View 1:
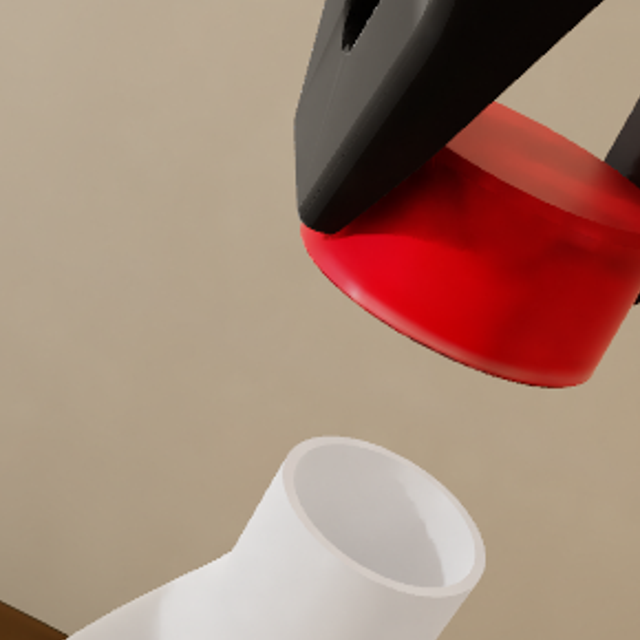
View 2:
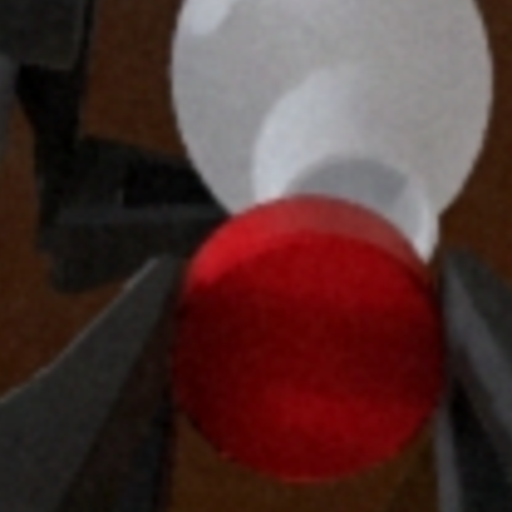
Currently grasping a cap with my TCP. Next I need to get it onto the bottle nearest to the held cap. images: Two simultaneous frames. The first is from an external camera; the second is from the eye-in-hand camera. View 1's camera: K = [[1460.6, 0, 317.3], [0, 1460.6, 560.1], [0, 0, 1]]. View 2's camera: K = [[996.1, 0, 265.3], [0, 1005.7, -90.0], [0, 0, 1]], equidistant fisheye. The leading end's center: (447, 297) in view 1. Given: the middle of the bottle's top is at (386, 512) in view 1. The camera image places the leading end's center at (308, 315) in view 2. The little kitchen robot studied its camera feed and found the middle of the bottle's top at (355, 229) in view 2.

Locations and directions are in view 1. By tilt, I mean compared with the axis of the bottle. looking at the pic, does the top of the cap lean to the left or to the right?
left

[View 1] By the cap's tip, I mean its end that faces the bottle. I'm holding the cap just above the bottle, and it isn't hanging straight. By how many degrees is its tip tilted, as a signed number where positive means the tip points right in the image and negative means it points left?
3°

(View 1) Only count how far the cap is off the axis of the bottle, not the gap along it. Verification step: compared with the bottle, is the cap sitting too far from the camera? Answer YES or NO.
NO

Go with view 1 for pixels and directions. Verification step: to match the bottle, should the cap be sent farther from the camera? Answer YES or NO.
YES

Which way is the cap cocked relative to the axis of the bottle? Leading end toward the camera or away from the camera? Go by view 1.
toward
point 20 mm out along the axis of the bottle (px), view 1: (478, 368)
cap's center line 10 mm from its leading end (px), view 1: (497, 203)
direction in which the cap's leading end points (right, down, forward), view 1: [-0.41, 0.77, 0.49]
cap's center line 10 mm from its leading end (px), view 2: (309, 347)
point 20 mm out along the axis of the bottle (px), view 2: (365, 289)
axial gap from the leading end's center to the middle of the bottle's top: 26.5 mm
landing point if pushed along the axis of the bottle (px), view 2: (305, 231)
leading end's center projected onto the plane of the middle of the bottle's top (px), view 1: (326, 498)

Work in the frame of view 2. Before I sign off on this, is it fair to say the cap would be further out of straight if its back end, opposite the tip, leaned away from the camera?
No
